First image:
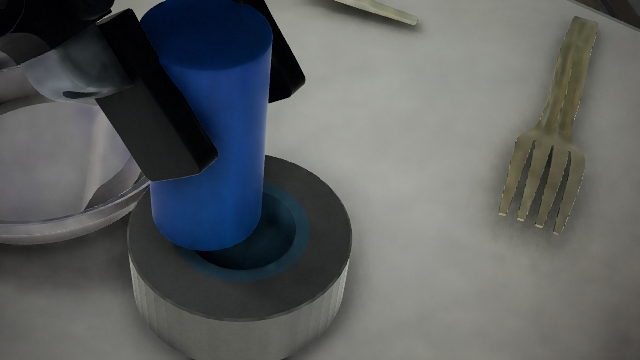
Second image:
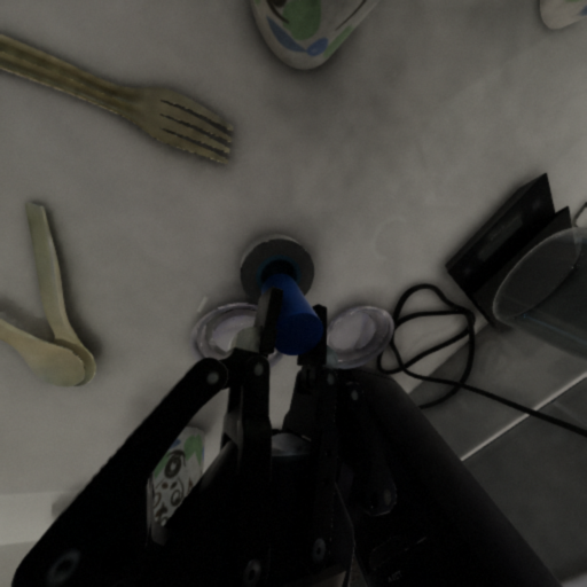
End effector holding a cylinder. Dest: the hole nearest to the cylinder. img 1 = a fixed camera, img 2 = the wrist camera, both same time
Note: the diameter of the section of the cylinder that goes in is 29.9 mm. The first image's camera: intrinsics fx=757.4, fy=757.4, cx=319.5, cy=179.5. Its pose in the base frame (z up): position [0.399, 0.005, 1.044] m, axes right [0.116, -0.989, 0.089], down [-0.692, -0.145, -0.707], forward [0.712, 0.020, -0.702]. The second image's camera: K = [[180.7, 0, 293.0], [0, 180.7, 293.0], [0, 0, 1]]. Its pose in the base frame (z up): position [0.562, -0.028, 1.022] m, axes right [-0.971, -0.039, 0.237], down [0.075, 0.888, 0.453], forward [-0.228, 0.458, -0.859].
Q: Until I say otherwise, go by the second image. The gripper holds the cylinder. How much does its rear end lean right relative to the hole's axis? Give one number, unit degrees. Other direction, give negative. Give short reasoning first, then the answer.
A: Leading end at (279, 290)
50 mm back along its center line: (294, 325)
If it were straight, that would be at (293, 326)
The difference has a component of 1.3 px right
At about 1.67 px/mm, that's 1.3 / 1.67 = 0.8 mm
Its rear end leans asin(0.8 / 50) = 1° that way, so its leading end points left
So: 1
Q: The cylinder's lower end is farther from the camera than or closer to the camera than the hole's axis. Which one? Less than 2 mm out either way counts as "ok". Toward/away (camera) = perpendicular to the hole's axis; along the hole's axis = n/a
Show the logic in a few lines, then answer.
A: The second image: leading end at (279, 290), hole at (279, 277)
The first image: leading end at (207, 209), hole at (241, 227)
Let g be the gap along the axis, d the offset away from the second image's camera, and s the offset to the right in the second image
s ≈ -4.0 mm
In the second image it looks 9.9 mm out along the axis: 0.41 g + 0.91 d + 0.03 s = 9.9
In the first image it looks 4.6 mm out along the axis: 0.66 g - 0.14 d - 0.74 s = 4.6
Solving: g = 4.4 mm, d = 9.0 mm
So: farther
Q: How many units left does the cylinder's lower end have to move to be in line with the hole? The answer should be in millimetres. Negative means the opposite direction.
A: -4.0
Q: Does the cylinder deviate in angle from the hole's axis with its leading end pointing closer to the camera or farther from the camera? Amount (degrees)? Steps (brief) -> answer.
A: Leading end at (279, 290)
50 mm back along its center line: (294, 325)
If it were straight, that would be at (293, 326)
The difference has a component of 1.1 px closer to the camera
At about 1.29 px/mm, that's 1.1 / 1.29 = 0.9 mm
Its rear end leans asin(0.9 / 50) = 1° that way, so its leading end points farther from the camera
So: farther, 1°
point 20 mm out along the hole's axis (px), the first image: (242, 176)
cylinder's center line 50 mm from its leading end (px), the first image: (207, 64)
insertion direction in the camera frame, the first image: [-0.09, 0.71, 0.70]
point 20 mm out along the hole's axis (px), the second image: (283, 287)
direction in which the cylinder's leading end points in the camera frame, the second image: [-0.25, -0.43, 0.87]
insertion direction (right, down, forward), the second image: [-0.24, -0.45, 0.86]
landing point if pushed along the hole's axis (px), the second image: (278, 287)
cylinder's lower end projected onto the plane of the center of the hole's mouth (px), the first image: (207, 220)
